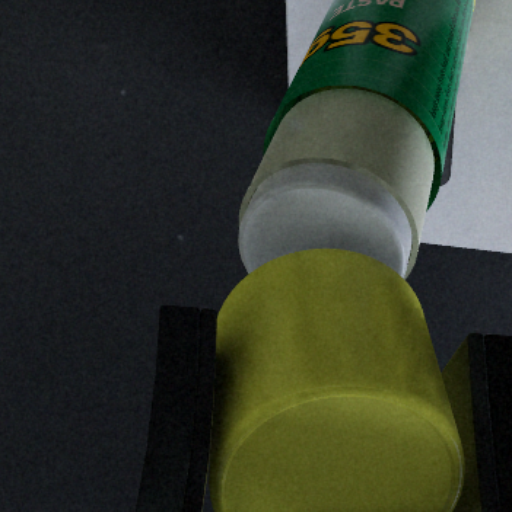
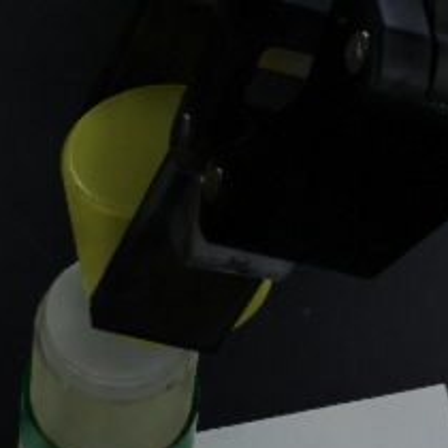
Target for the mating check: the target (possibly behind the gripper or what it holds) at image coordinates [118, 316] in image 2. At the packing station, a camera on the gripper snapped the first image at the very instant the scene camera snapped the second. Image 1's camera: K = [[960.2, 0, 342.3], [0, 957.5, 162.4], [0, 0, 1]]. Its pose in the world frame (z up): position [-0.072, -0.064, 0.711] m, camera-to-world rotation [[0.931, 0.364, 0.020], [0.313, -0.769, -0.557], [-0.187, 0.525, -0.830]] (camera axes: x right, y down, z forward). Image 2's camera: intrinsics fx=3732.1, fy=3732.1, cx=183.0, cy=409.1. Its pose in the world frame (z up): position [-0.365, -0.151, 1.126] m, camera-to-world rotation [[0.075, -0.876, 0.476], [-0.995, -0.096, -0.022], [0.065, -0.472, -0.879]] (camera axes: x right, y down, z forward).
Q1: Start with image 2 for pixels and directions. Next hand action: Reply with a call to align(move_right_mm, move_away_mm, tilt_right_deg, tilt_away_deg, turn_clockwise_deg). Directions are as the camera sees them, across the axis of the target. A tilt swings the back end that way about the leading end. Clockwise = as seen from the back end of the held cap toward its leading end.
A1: align(-8.9, -4.5, 12, -13, 0)
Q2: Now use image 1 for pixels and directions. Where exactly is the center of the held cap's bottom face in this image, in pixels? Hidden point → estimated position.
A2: [320, 339]
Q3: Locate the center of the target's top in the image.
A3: [320, 255]
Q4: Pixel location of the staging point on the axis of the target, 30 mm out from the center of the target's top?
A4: [267, 410]
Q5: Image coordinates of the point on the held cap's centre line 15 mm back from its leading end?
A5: [329, 408]
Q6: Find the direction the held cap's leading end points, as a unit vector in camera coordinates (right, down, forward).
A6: [-0.10, -0.43, 0.90]
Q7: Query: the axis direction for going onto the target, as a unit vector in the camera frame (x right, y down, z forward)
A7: [0.19, -0.53, 0.83]
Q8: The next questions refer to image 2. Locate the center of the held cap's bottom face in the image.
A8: [178, 278]
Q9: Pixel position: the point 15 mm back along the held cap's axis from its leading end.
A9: [167, 212]
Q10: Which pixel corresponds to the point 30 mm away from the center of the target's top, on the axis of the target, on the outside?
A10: [128, 220]
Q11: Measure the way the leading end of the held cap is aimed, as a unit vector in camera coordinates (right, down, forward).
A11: [0.12, 0.67, 0.73]
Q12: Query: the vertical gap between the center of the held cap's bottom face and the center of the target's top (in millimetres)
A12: 7 mm
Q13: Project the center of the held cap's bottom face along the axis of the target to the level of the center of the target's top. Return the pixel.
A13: [176, 298]
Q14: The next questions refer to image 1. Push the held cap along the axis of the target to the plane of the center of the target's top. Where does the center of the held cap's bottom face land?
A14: [329, 309]
